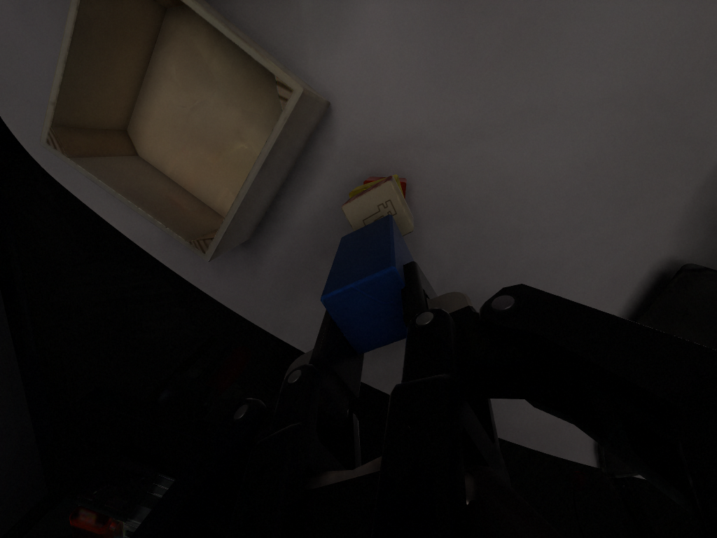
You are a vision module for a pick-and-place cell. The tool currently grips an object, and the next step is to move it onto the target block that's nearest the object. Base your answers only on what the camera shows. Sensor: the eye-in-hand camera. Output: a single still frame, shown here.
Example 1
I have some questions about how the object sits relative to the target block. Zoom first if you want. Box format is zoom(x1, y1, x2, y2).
zoom(260, 160, 450, 350)
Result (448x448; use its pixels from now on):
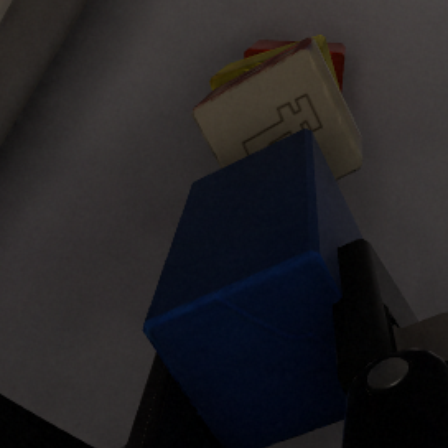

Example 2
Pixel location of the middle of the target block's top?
[276, 139]

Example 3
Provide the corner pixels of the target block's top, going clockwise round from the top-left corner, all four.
[187, 110], [305, 45], [366, 168], [249, 223]

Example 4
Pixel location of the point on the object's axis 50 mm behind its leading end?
[270, 336]

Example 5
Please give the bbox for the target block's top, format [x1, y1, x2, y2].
[187, 45, 366, 223]

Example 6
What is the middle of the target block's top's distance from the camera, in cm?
16.3 cm

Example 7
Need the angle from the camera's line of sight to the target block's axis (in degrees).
14°

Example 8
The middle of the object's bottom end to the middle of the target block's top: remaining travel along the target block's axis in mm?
Unclear from nearly end-on: probably 0 to 17 mm. A side view would help.

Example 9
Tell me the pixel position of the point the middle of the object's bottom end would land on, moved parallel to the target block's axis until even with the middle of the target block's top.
[280, 201]

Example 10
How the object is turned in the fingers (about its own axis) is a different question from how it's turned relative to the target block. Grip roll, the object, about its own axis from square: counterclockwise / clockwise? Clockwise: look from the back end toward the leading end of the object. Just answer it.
Clockwise

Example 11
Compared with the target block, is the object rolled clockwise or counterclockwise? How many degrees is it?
Clockwise, 1°

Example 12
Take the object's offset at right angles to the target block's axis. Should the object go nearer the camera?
Yes

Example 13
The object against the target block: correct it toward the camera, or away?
toward the camera

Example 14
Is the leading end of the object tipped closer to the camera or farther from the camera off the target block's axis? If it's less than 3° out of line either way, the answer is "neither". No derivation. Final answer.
Closer

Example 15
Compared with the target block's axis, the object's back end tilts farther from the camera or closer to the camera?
Farther

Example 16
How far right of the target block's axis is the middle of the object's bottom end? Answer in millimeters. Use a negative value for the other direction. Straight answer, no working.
5.4

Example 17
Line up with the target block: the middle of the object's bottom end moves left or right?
Left

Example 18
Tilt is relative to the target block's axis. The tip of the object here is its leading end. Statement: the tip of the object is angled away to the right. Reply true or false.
false

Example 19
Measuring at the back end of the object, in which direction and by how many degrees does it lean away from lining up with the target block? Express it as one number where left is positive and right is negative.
-6°
